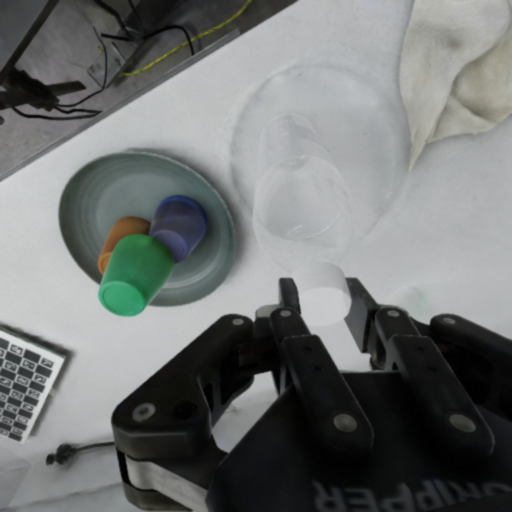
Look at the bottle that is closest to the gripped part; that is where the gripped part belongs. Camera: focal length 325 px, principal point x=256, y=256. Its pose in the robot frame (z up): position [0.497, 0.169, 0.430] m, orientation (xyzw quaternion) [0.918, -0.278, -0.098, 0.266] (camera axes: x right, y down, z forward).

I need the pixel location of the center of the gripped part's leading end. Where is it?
x=316, y=282
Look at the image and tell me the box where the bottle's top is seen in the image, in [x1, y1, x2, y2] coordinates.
[283, 234, 341, 283]
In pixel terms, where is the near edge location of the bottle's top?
x=307, y=235
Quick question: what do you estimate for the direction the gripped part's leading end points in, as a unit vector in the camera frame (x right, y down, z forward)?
[0.00, -0.65, 0.76]
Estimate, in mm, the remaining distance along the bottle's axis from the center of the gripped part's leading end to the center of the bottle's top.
18.8 mm
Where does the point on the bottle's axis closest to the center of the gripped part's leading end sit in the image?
x=316, y=279
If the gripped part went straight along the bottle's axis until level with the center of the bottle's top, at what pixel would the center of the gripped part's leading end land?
x=312, y=262
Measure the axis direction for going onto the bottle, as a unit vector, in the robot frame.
[0.00, 0.00, -1.00]
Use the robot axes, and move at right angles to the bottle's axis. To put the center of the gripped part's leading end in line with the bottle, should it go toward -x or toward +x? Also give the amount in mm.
0.8 mm +x
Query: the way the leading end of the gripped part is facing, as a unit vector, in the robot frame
[0.05, 0.13, -0.99]
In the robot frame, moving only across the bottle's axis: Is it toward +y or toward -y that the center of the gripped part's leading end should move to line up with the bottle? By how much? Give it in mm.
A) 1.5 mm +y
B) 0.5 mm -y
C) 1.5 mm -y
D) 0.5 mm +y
A
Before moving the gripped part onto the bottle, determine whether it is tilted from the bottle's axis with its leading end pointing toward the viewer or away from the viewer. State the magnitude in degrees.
8° toward
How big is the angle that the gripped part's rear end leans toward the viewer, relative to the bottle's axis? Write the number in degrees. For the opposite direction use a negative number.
-8
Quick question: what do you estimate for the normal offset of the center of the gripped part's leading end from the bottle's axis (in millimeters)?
1.7
